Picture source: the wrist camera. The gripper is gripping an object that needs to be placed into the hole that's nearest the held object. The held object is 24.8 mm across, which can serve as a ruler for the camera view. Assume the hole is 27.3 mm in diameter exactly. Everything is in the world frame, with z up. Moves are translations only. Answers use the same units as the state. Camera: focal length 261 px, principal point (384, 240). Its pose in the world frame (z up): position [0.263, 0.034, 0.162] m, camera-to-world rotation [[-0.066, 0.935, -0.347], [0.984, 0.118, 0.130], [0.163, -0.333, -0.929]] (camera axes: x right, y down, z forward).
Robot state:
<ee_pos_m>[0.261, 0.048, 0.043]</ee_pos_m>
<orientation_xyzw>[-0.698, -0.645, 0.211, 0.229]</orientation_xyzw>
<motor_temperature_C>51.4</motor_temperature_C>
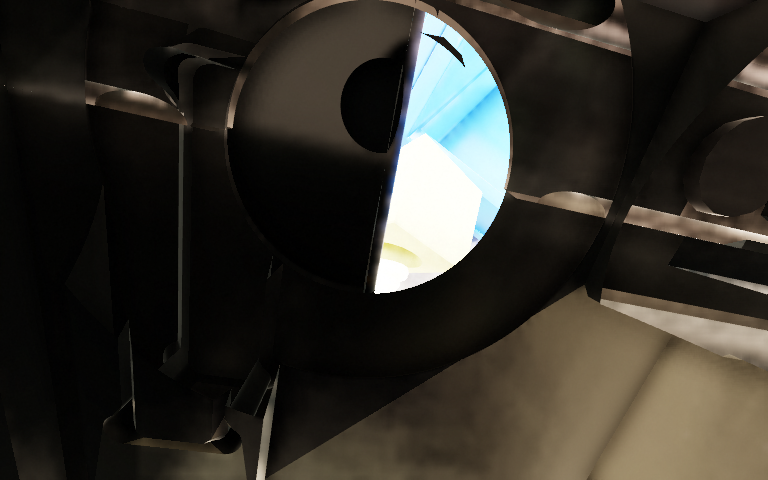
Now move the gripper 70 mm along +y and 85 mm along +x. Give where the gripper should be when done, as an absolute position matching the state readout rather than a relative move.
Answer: [0.346, 0.118, 0.043]
